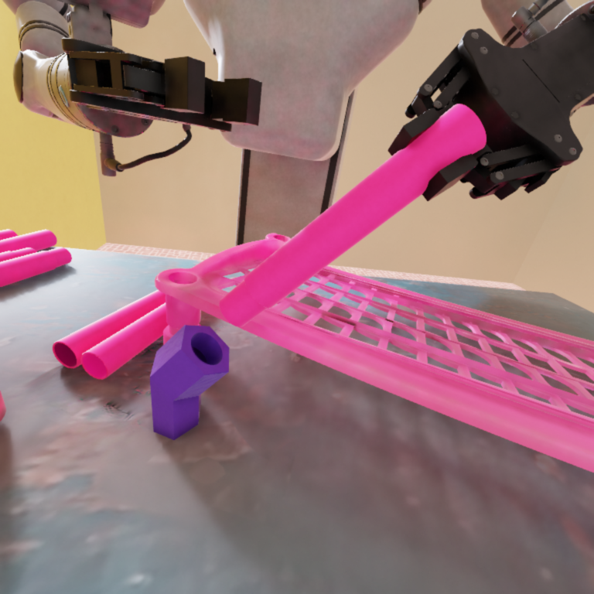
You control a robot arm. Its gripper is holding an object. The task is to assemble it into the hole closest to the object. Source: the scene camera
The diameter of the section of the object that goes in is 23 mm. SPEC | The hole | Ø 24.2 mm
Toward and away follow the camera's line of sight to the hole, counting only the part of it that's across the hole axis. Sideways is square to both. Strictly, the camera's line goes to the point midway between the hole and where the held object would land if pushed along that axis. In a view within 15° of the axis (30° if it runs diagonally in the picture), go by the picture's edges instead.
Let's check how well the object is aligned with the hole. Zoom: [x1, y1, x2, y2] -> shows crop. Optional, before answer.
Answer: [160, 180, 370, 390]
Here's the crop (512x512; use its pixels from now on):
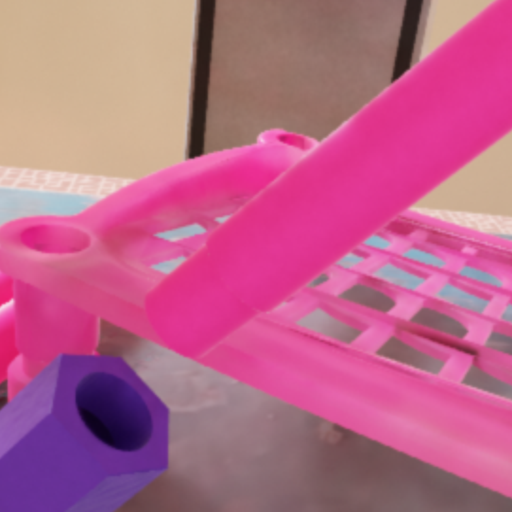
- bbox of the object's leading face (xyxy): [142, 289, 205, 359]
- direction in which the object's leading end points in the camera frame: [-0.77, 0.57, 0.28]
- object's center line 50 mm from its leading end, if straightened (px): (307, 205)
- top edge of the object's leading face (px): (147, 291)
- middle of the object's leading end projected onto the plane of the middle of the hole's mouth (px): (120, 373)
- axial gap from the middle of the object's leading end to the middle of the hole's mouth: 23.5 mm
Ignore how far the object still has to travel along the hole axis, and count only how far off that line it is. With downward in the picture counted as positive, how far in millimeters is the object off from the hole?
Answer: -6.7 mm
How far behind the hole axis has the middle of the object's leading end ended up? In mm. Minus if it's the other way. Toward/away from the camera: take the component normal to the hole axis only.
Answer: 12.2
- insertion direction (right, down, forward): [-0.72, 0.60, 0.34]
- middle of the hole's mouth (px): (115, 410)
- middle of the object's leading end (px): (174, 324)
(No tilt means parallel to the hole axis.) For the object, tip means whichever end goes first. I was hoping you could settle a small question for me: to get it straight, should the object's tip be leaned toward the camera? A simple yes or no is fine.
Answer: No
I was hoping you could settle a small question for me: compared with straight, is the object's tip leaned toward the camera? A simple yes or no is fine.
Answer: Yes
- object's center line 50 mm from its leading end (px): (317, 212)
